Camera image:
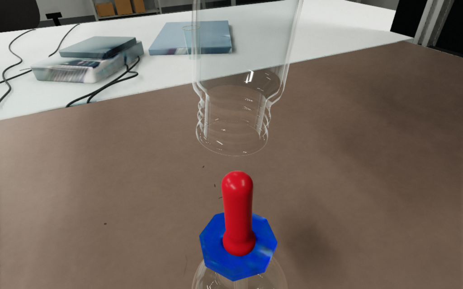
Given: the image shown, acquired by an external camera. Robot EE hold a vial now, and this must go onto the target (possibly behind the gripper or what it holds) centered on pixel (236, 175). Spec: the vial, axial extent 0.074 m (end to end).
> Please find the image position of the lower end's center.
[231, 136]

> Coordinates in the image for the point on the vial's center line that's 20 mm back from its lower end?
[238, 77]

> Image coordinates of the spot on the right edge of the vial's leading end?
[266, 138]

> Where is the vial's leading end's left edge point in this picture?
[196, 133]

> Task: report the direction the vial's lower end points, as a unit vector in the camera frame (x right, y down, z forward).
[-0.09, 0.82, 0.57]

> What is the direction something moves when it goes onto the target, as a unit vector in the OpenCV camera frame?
[0.04, 0.80, 0.60]

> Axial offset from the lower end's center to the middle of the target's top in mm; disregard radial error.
21.3 mm

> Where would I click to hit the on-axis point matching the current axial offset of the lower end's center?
[235, 129]

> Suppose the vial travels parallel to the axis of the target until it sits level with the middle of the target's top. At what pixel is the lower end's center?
[233, 182]

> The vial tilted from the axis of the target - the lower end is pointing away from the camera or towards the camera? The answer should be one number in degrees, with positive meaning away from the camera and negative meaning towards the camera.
-2

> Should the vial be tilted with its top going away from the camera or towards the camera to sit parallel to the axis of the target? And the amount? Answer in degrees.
2° towards

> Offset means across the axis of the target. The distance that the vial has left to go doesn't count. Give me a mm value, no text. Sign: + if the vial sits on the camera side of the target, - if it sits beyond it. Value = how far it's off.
3.6

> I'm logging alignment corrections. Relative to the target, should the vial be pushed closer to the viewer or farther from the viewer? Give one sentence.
It should be pushed farther from the viewer.
